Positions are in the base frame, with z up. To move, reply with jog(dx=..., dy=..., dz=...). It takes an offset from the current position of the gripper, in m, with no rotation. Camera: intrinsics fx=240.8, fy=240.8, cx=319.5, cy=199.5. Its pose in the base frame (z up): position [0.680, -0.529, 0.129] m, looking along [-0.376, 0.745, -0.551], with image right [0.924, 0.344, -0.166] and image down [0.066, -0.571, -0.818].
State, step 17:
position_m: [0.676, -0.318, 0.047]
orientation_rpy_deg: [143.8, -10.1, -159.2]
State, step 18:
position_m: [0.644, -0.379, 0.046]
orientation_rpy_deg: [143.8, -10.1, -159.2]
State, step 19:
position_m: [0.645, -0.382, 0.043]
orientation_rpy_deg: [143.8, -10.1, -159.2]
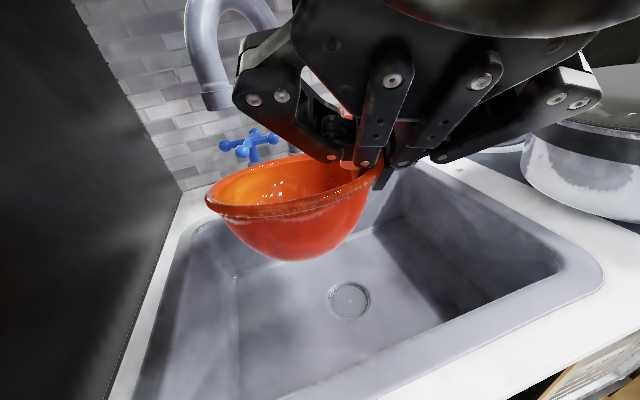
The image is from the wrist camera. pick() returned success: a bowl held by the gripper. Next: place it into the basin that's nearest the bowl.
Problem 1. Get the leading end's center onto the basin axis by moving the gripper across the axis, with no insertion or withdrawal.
jog(dx=0.021, dy=0.009, dz=0.000)

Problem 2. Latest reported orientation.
[143.8, -10.1, -159.2]

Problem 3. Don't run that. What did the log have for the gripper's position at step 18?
[0.644, -0.379, 0.046]
